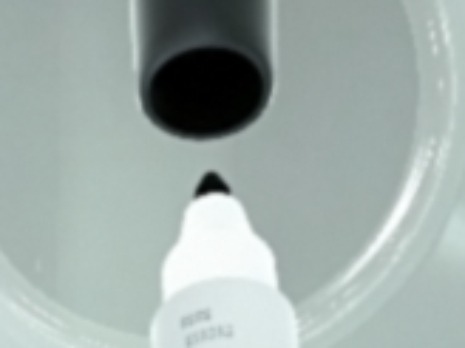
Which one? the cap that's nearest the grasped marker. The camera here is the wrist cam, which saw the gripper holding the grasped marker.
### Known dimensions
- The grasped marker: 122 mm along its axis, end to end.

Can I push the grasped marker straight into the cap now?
Not yet. Swing the grasped marker's tail end 2 degrees further from the camera, pivoting on its leading end. Shift the grasped marker 4.1 mm nearer to the camera. Then guide it straight in.
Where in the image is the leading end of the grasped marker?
[210, 175]
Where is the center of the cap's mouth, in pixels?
[205, 91]
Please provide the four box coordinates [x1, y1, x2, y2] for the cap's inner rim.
[148, 46, 263, 134]
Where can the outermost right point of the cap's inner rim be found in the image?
[264, 87]
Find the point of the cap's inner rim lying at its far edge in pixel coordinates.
[207, 134]
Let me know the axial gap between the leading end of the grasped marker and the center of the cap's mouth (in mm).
9.4
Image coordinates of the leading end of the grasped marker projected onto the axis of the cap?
[207, 149]
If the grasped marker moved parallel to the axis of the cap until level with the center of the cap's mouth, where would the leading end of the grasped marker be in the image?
[208, 118]
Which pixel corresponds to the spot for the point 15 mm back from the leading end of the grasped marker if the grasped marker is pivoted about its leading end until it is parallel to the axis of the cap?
[214, 271]
